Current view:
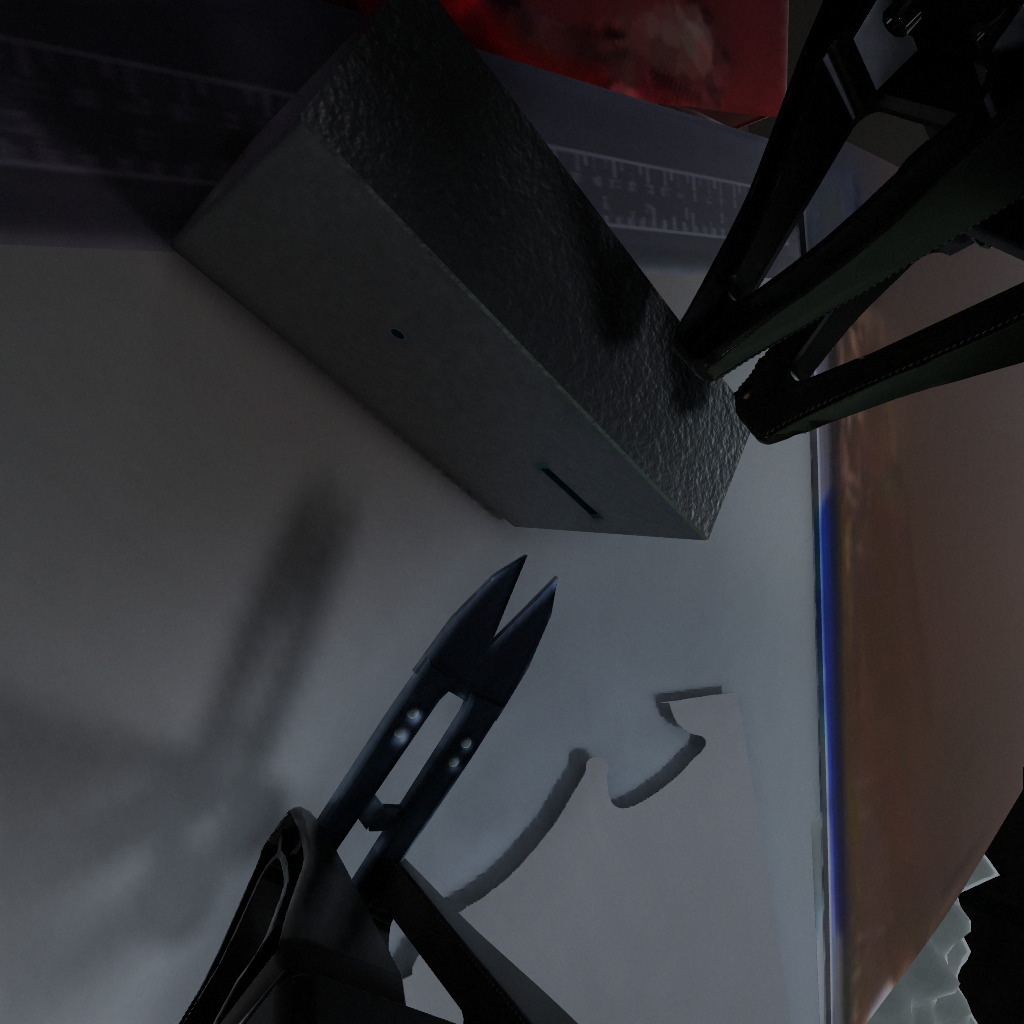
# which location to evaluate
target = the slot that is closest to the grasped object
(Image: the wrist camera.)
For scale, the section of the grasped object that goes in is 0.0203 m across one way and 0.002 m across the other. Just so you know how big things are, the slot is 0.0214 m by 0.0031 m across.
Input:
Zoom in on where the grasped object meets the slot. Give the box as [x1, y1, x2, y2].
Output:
[220, 310, 790, 880]
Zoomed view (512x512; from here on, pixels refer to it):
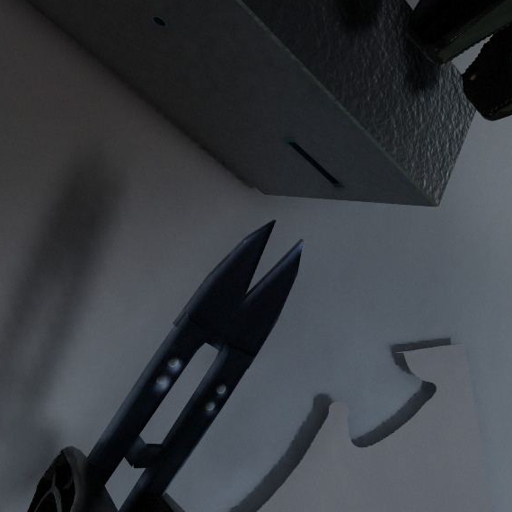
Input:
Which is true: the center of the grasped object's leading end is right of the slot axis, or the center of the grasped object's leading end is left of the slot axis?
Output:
right
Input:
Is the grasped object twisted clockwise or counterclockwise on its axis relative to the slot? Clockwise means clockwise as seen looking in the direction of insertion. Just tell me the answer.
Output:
counterclockwise
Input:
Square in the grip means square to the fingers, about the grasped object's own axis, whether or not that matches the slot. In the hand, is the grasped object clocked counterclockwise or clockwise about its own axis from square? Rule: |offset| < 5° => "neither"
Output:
neither
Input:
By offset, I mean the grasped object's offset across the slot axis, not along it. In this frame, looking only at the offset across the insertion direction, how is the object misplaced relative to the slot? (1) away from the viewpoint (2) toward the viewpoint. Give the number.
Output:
2
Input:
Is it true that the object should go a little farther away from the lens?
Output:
Yes
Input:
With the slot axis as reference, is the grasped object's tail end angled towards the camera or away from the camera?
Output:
away
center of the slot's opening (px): (314, 163)
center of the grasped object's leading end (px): (288, 229)
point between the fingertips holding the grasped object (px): (101, 482)
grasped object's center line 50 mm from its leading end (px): (182, 391)
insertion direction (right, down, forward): [0.43, -0.85, 0.32]
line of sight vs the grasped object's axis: 86°
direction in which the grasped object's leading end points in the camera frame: [0.55, -0.83, 0.11]
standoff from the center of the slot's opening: 22.6 mm
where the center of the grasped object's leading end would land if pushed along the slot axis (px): (322, 158)
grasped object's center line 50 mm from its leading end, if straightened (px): (203, 410)
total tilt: 14°
